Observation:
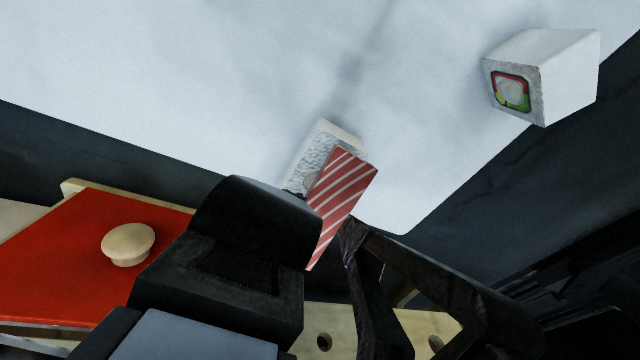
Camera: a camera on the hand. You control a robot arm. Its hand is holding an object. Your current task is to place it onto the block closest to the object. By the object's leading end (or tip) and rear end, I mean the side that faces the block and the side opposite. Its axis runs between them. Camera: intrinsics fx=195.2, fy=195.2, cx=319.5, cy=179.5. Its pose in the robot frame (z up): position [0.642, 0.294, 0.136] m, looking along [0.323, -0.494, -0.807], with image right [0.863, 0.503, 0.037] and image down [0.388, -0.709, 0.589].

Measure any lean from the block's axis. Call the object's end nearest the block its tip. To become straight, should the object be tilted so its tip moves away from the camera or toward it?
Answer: It should be tilted so its tip moves toward the camera.
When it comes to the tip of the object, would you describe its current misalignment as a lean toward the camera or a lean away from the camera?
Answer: Away
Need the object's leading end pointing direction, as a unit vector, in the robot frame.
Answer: [0.14, -0.24, -0.96]
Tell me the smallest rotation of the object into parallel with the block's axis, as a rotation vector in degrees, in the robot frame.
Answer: [14, 8, 0]
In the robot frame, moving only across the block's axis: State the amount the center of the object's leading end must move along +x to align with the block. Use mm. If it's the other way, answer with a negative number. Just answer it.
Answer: -3.1
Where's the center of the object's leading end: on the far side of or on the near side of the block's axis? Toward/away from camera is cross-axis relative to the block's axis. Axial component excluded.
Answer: far side
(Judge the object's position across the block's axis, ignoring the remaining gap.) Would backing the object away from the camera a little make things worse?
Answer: Yes
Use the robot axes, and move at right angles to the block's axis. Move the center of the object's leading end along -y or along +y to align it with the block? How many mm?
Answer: +y, 0.1 mm
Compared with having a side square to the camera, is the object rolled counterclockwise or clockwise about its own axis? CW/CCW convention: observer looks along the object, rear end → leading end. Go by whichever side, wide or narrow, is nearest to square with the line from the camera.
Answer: clockwise
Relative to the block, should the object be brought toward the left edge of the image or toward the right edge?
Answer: It should be brought toward the left edge.
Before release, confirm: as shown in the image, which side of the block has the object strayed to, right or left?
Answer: Right
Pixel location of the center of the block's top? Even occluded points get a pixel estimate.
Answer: (316, 183)
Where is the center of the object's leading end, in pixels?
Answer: (321, 207)
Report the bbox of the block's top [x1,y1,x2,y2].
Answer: [270, 127, 370, 223]
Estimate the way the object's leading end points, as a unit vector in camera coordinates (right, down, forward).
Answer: [-0.04, -0.34, 0.94]
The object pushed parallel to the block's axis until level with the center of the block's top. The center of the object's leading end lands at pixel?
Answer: (319, 185)
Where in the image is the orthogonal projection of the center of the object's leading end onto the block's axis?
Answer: (317, 205)
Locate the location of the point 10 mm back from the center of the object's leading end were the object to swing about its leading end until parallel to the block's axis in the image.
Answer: (322, 220)
